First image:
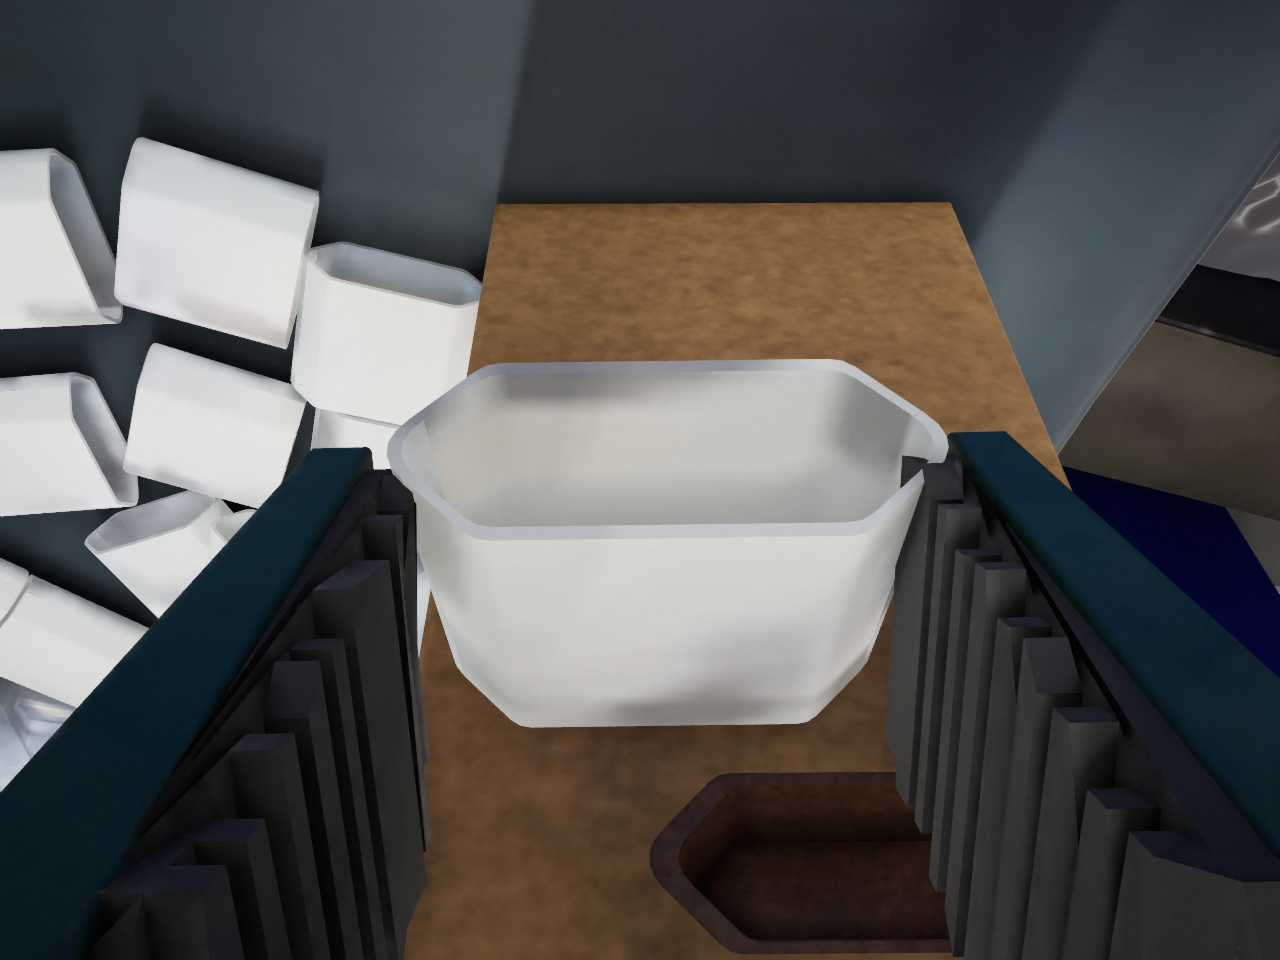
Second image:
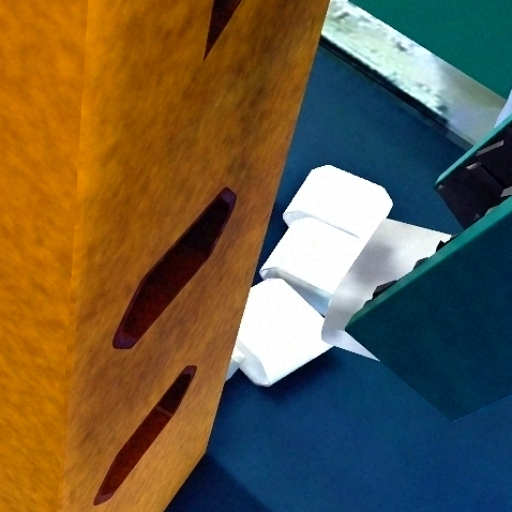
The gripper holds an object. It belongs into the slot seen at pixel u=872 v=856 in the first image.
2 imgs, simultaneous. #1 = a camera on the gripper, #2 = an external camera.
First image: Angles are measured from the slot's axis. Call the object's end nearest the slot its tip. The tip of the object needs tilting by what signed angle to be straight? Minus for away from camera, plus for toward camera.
+14.1°
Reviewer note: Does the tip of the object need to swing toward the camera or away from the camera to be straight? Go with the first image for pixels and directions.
The tip needs to swing 14.1° toward the camera.
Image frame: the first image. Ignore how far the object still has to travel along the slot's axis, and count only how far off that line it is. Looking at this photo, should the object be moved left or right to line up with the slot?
It should be moved right.
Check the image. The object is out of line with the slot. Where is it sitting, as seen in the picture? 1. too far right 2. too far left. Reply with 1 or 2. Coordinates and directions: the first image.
2
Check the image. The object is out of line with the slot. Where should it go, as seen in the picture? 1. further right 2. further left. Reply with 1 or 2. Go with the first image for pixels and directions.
1
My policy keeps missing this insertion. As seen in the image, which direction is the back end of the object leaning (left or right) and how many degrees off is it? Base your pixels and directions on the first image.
Right, 2.6 degrees
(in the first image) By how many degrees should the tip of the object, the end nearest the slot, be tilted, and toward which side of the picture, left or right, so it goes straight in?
2.6° to the right
